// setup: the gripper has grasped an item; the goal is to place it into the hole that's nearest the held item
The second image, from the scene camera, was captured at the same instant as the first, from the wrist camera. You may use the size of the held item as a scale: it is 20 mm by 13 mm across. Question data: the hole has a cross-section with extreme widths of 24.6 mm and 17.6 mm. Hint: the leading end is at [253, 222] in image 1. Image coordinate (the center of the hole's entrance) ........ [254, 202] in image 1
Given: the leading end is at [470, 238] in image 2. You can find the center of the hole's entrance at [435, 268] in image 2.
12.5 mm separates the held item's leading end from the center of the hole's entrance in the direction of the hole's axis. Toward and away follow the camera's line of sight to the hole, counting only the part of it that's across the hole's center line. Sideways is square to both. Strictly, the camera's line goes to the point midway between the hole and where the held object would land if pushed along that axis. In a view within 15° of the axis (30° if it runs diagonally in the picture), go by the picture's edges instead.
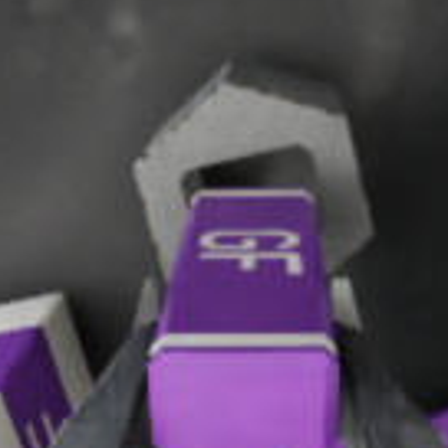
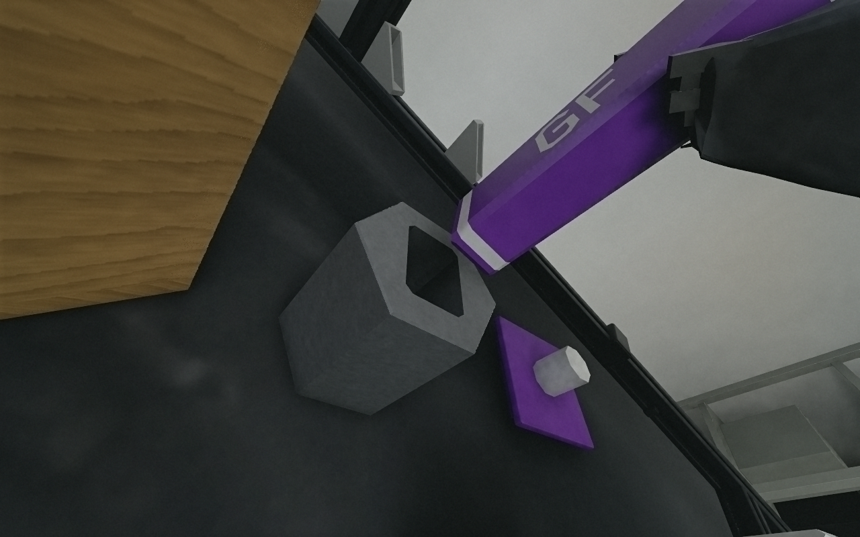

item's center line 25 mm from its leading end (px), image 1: [250, 276]
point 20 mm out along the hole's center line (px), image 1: [251, 233]
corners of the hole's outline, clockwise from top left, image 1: [176, 172], [308, 141], [330, 231], [201, 261]
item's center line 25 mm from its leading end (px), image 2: [565, 164]
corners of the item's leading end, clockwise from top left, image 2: [455, 202], [489, 236], [488, 281], [445, 242]
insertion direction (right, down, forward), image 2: [-0.64, 0.56, 0.53]
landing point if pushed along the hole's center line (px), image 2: [436, 268]
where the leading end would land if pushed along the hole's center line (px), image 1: [254, 203]

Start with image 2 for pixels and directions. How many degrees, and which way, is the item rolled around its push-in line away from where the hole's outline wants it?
13° clockwise.

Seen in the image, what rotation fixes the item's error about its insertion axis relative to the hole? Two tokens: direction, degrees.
anticlockwise 13

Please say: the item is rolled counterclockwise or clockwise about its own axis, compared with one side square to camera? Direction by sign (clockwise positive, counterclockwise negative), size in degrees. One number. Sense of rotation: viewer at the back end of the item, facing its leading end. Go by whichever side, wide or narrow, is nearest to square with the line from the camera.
-20

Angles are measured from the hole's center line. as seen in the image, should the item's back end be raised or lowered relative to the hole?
it should be raised.

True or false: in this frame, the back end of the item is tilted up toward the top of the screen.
False

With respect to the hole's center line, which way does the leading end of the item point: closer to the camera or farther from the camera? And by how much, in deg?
1 deg closer

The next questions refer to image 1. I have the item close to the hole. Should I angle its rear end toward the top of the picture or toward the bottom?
Top
